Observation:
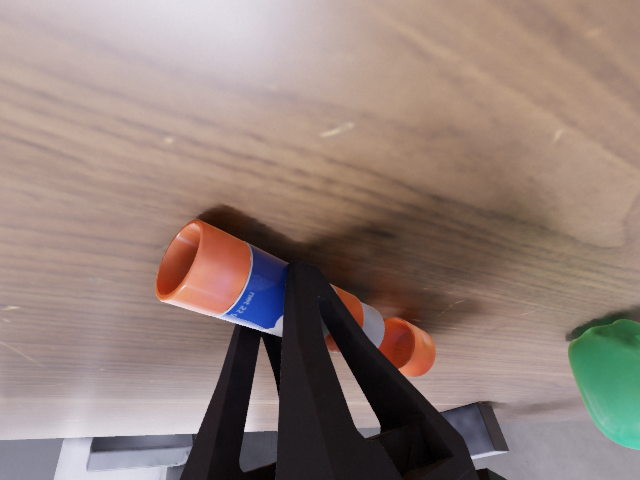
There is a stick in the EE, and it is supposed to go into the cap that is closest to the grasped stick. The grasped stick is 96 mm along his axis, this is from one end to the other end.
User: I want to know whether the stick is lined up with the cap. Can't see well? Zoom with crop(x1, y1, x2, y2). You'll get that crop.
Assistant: crop(190, 170, 480, 460)
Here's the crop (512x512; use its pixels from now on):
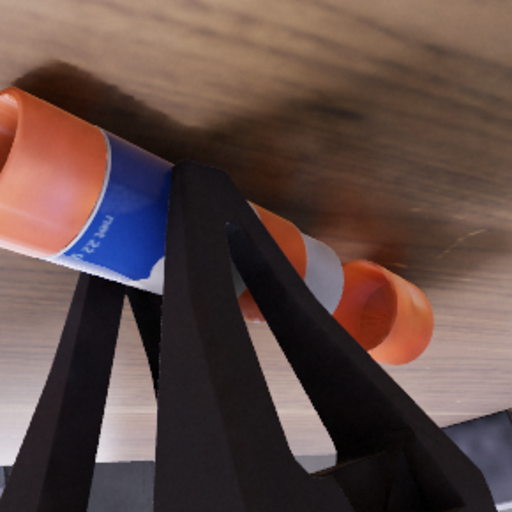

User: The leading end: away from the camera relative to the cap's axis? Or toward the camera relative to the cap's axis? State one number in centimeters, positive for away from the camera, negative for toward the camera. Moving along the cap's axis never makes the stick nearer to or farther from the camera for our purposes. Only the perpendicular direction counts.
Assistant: 0.18

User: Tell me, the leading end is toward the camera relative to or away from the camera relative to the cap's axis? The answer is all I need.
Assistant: away
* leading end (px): (305, 284)
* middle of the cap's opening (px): (355, 305)
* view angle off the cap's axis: 33 degrees
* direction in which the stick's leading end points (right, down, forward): [0.66, 0.40, 0.63]
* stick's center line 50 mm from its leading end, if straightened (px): (175, 230)
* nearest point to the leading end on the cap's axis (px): (310, 286)
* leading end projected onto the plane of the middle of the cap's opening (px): (350, 302)
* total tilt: 1 degree
